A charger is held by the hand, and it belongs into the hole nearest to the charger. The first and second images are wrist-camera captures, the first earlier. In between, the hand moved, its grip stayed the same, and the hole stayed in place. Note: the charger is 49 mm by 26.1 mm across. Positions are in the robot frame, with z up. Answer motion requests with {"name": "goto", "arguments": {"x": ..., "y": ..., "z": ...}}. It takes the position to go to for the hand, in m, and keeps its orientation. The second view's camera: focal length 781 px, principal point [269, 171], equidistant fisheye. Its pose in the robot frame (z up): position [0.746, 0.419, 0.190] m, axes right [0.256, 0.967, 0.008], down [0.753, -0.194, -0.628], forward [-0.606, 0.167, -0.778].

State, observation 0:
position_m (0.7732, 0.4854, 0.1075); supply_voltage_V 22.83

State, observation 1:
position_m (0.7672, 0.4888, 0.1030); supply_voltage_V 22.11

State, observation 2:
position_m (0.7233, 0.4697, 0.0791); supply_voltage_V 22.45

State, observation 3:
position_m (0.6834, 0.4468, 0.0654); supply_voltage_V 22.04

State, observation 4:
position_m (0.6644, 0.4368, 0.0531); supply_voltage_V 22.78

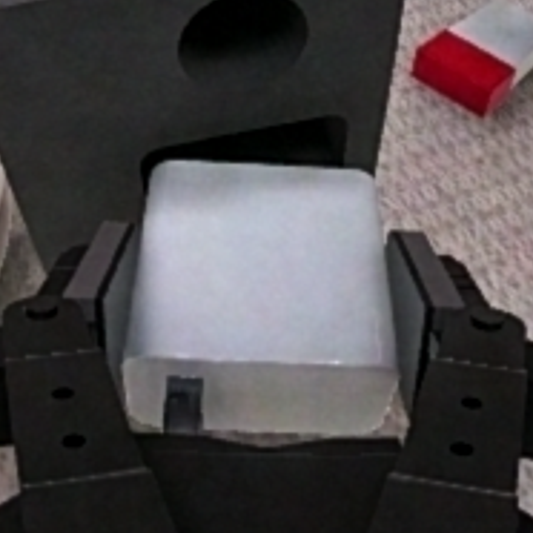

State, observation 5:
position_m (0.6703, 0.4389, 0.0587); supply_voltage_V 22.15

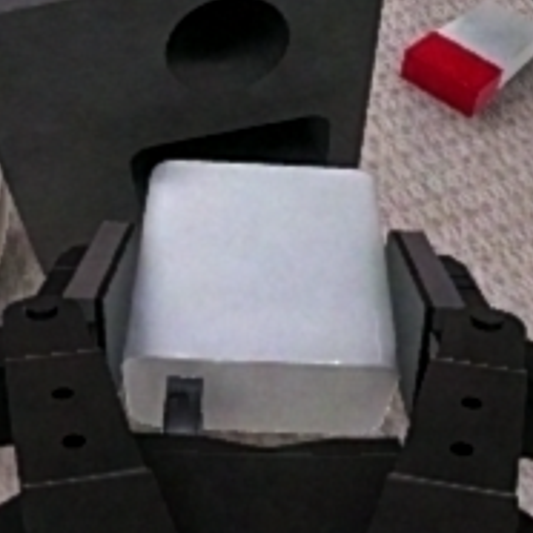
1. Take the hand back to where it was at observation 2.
{"name": "goto", "arguments": {"x": 0.7233, "y": 0.4697, "z": 0.0791}}

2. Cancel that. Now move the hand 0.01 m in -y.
{"name": "goto", "arguments": {"x": 0.6703, "y": 0.4289, "z": 0.0587}}

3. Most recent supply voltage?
22.15 V
